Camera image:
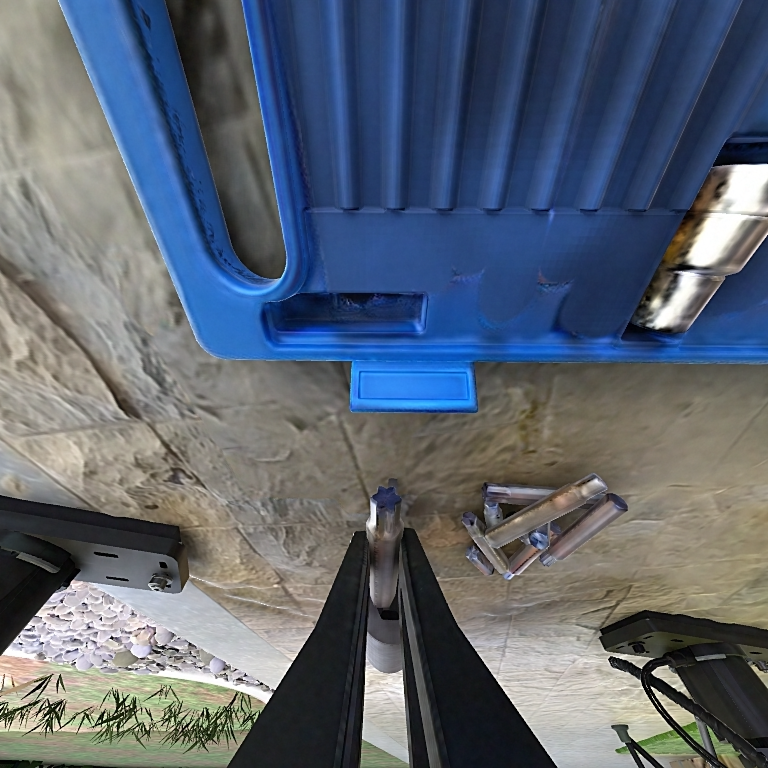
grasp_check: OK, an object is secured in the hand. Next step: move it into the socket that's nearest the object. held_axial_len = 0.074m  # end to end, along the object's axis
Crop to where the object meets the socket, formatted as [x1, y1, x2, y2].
[320, 520, 440, 640]
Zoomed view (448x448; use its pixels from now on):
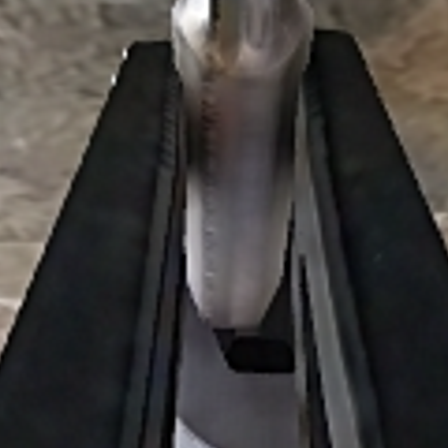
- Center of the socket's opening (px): (263, 303)
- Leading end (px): (233, 276)
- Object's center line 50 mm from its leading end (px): (240, 76)
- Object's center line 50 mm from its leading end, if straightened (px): (233, 39)
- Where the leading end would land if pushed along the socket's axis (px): (233, 281)
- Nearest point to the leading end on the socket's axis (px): (263, 298)

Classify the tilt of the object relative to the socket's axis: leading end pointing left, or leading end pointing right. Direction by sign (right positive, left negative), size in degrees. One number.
-1

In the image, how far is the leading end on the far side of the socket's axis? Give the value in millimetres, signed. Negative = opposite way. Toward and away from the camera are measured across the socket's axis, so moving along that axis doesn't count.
2

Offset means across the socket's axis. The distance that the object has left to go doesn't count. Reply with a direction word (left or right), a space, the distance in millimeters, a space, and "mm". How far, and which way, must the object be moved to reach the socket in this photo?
right 3 mm

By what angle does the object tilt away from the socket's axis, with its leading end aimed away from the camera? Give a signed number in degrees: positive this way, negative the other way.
3

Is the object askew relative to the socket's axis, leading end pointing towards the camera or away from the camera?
Away
